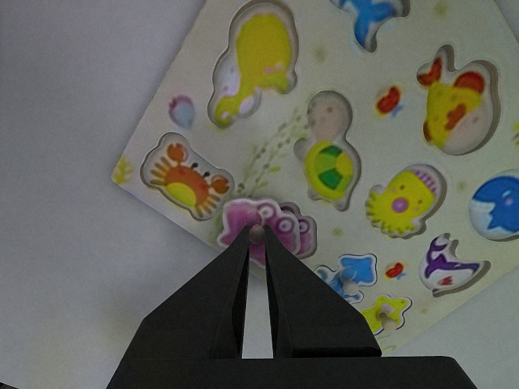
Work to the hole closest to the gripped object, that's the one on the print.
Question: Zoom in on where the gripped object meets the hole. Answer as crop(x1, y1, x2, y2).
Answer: crop(180, 110, 410, 340)
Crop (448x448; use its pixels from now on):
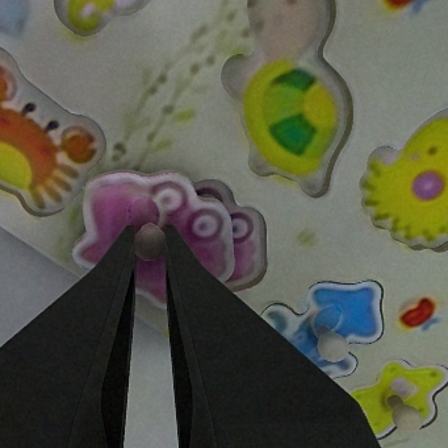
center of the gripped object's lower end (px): [155, 235]
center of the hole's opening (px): [194, 242]
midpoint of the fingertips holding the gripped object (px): [150, 238]
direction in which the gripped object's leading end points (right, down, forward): [-0.03, -0.29, 0.96]
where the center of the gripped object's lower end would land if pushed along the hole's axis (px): [155, 231]
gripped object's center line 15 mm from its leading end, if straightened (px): [156, 257]
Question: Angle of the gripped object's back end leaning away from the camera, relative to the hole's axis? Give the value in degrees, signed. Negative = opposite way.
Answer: 0
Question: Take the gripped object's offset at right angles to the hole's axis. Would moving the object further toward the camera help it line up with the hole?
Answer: No
